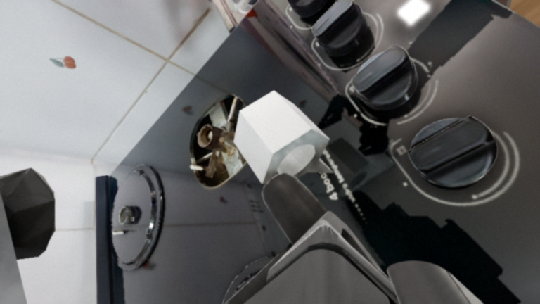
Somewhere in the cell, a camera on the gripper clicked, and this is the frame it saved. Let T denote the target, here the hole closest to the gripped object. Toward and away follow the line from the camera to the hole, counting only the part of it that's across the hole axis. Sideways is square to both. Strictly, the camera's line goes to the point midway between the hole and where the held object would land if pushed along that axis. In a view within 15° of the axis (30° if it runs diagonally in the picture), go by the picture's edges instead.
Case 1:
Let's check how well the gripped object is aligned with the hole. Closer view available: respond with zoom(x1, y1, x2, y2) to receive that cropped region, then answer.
zoom(200, 100, 350, 250)
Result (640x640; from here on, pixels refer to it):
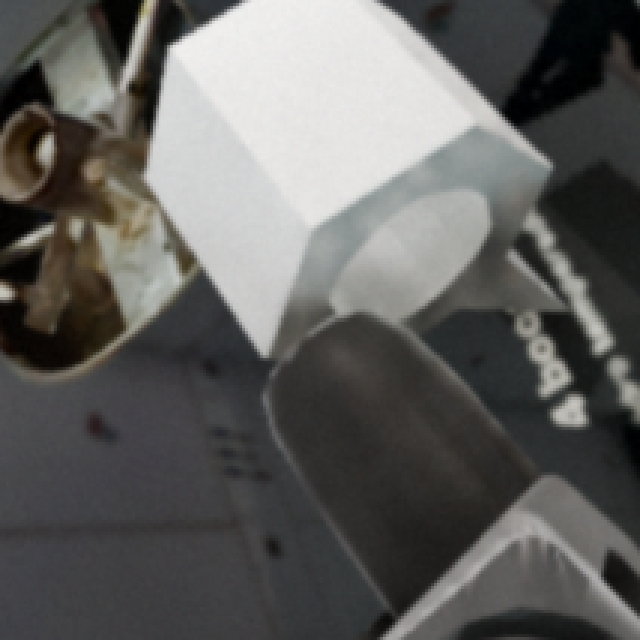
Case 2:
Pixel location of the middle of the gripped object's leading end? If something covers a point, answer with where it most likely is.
[312, 344]
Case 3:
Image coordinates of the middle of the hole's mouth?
[413, 261]
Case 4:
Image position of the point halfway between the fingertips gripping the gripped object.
[502, 580]
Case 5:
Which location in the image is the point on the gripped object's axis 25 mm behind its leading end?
[422, 486]
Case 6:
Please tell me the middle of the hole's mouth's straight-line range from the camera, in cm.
15.5 cm
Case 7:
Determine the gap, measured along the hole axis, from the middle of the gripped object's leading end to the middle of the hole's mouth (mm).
3.9 mm
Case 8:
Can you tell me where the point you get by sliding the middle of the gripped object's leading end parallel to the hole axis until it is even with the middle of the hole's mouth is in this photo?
[299, 325]
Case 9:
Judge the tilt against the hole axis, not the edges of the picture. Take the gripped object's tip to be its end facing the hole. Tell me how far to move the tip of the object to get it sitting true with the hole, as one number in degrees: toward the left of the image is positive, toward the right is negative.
-2°
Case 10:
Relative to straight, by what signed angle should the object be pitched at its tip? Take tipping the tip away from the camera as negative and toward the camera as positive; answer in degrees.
-11°
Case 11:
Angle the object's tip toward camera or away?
away
